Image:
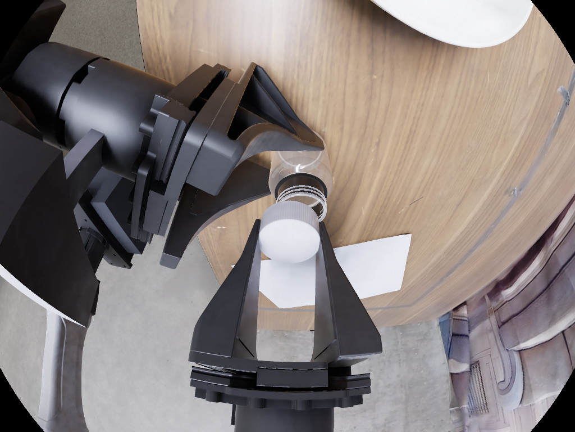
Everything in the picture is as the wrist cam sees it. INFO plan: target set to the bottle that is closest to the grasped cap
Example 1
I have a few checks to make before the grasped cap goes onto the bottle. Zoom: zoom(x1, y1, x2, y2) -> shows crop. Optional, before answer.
zoom(220, 160, 340, 280)
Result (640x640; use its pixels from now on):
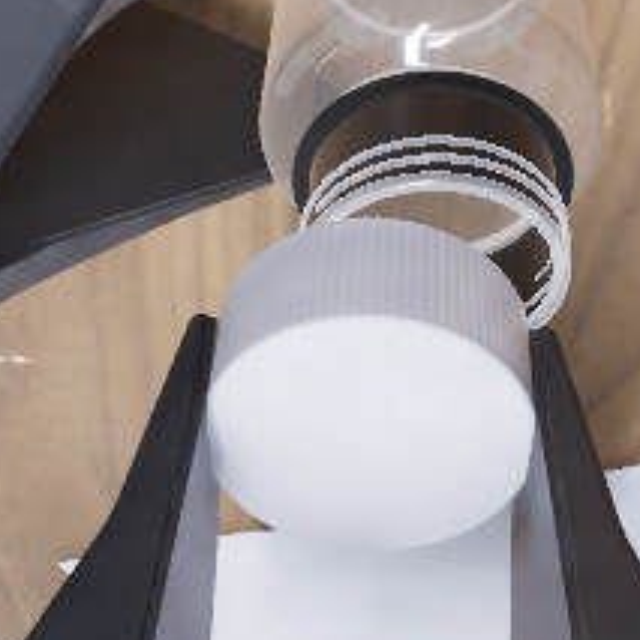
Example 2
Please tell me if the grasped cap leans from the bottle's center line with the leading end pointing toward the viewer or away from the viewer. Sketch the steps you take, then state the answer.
Leading end at [366, 335]
10 mm back along its center line: [364, 393]
If it were straight, that would be at [364, 402]
The difference has a component of 8.0 px toward the viewer
At about 5.33 px/mm, that's 8.0 / 5.33 = 1.5 mm
Its rear end leans asin(1.5 / 10) = 9° that way, so its leading end points away from the viewer
Answer: away
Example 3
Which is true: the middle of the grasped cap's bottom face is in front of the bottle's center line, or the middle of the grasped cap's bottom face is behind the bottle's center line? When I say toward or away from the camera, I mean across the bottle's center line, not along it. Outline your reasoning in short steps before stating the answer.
Leading end at [366, 335], bottle at [434, 281]
Gap along the axis ≈ 5.1 mm
Pushed straight on, it lands at [368, 304]
Its miss has a component of 23.1 px away from the viewer
Scale that way ≈ 5.57 px/mm
Offset = 23.1 / 5.57 = 4.1 mm
Answer: behind
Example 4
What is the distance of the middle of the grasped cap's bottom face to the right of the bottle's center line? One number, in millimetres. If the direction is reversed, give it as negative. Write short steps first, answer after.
Leading end at [366, 335], bottle at [434, 281]
Gap along the axis ≈ 5.1 mm
Pushed straight on, it lands at [368, 304]
Its miss has a component of 65.7 px to the left
Scale that way ≈ 8.29 px/mm
Offset = 65.7 / 8.29 = 7.9 mm
Answer: -7.9
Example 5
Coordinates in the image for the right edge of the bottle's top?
[571, 283]
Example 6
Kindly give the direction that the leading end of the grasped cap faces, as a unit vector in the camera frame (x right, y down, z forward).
[0.04, -0.63, 0.77]
